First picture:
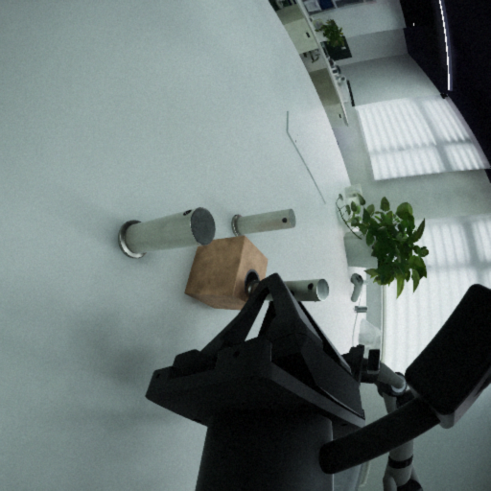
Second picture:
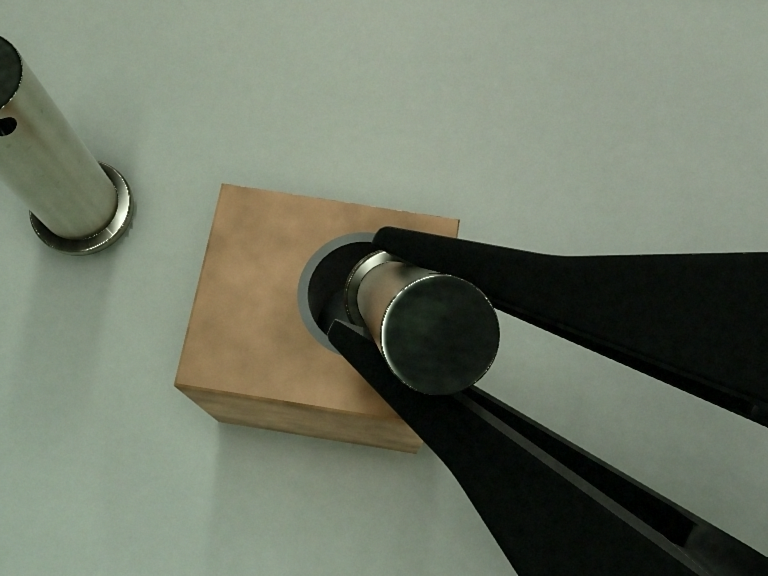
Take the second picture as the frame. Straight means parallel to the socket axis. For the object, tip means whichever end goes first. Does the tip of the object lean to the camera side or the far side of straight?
It leans to the far side, by 21°.

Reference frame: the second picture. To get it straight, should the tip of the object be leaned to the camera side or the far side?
Lean it 21° to the camera side.

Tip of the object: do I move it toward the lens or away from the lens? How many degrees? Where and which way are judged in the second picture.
Toward the lens, 21°

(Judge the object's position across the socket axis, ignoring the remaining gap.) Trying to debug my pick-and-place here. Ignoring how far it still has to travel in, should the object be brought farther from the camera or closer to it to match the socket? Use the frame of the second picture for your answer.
Farther

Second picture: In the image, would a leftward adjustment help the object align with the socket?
Yes

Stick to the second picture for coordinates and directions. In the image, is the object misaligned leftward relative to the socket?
No

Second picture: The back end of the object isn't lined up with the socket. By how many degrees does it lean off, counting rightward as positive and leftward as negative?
+4°
